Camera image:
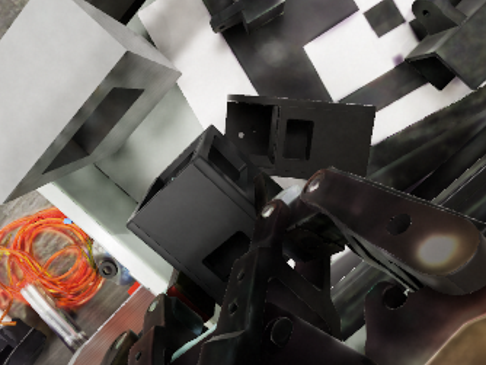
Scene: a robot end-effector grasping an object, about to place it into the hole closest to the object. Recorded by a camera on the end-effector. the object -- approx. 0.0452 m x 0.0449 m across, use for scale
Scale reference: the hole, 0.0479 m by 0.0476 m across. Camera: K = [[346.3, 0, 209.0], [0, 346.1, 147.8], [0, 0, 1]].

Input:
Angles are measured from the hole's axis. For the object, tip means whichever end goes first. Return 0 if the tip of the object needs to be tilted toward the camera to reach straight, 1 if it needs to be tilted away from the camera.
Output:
1
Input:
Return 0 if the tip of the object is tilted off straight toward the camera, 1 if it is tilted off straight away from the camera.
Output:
0
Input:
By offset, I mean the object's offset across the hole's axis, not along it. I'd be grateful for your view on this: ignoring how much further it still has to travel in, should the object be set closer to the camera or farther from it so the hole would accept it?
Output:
farther
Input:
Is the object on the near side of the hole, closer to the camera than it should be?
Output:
Yes
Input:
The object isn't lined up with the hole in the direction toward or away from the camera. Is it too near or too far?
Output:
Too near
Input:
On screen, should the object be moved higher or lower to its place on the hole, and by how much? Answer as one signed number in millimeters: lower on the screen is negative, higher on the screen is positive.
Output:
-7.4 mm
